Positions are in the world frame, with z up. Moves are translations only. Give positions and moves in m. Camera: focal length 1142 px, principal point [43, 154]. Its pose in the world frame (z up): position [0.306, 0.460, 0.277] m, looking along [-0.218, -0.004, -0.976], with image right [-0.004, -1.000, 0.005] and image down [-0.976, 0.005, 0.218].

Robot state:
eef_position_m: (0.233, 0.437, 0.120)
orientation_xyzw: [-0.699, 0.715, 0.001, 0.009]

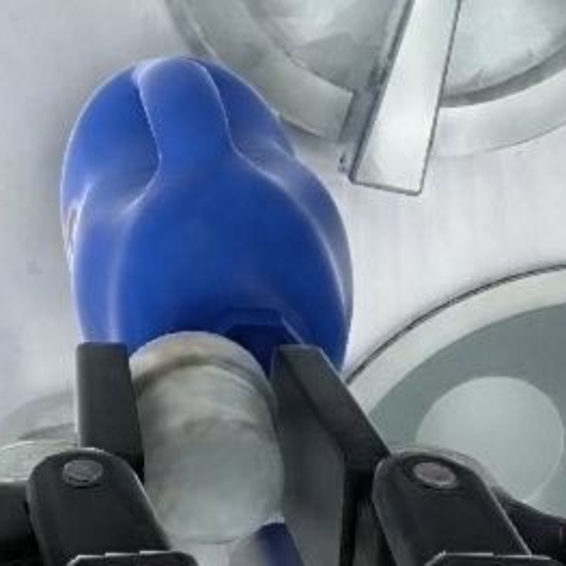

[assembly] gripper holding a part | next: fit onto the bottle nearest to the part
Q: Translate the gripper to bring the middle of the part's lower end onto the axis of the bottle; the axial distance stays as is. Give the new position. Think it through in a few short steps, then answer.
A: Now at (0.233, 0.437, 0.120)
Move by (0.003, -0.010, 0.000)
x: 0.233 + 0.003 = 0.236
y: 0.437 - 0.010 = 0.427
z: 0.120 + 0.000 = 0.120
Answer: (0.236, 0.427, 0.120)
